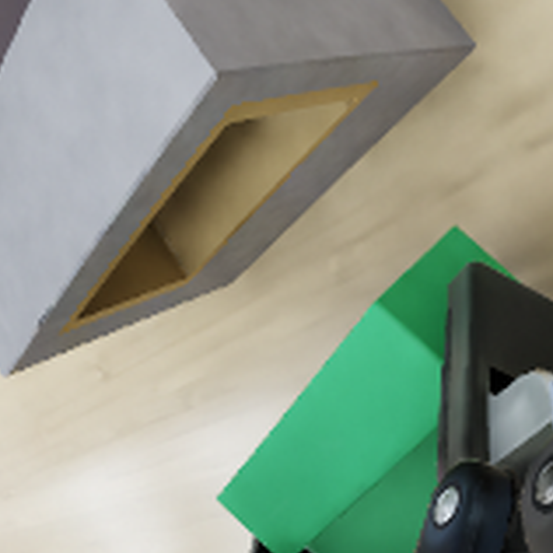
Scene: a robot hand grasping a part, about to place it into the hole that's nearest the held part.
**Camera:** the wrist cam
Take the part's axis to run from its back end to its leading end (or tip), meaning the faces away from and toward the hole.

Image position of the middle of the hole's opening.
(203, 217)
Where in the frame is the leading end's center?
(326, 372)
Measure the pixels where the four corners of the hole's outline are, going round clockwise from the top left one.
(227, 123), (357, 98), (189, 277), (73, 322)
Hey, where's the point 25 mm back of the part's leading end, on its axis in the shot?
(430, 466)
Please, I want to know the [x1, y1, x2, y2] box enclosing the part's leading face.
[213, 222, 456, 500]
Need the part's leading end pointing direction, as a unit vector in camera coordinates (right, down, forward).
[-0.73, -0.66, 0.14]
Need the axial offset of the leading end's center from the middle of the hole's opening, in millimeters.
37.0 mm
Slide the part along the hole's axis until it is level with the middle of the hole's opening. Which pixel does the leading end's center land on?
(217, 203)
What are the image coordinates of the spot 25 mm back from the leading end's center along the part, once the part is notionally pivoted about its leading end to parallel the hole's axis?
(402, 489)
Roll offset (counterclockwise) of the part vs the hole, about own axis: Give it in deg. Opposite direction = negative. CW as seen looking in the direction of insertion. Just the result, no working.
0
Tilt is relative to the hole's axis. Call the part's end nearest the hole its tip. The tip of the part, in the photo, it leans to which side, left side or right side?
left
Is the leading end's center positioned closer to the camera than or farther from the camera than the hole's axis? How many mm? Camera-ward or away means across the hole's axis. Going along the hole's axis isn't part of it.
Unclear from this view: probably between 8.0 mm closer and 2.0 mm farther. I'd look again from closer, or from another side.
